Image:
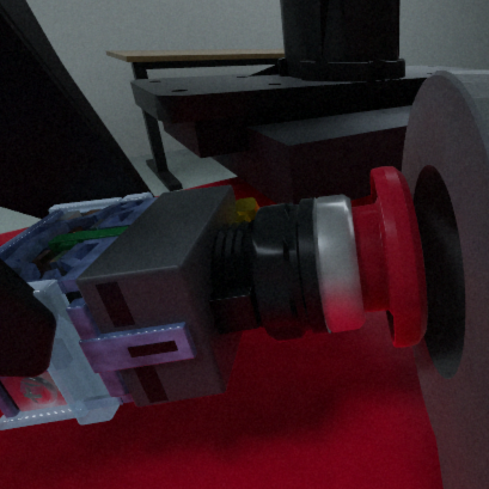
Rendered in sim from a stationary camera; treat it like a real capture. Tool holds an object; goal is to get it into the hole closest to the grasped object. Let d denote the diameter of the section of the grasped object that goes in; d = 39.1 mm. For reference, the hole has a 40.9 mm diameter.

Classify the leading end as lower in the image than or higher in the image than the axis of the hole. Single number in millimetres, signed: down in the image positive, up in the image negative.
-4
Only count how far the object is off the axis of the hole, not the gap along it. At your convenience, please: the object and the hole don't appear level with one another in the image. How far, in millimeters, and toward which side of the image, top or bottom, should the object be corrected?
Toward the bottom, 4 mm
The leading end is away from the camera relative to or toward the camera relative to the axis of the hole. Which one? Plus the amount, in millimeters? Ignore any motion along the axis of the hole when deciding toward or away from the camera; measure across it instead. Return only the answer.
9 mm away
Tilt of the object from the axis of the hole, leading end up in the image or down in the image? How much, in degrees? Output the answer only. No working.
4° up
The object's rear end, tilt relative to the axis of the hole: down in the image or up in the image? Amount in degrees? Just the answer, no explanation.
4° down
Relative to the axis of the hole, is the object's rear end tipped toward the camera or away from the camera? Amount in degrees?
3° away
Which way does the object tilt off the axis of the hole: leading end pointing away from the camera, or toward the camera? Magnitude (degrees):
3° toward
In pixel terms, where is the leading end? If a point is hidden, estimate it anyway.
(416, 251)
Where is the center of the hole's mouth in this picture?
(431, 267)
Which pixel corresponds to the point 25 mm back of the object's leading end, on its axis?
(303, 266)
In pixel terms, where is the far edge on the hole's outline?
(412, 267)
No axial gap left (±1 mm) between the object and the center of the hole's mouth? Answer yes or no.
Yes
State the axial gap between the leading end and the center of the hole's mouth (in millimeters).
1
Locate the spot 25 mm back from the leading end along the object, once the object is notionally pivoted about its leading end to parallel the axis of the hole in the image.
(302, 259)
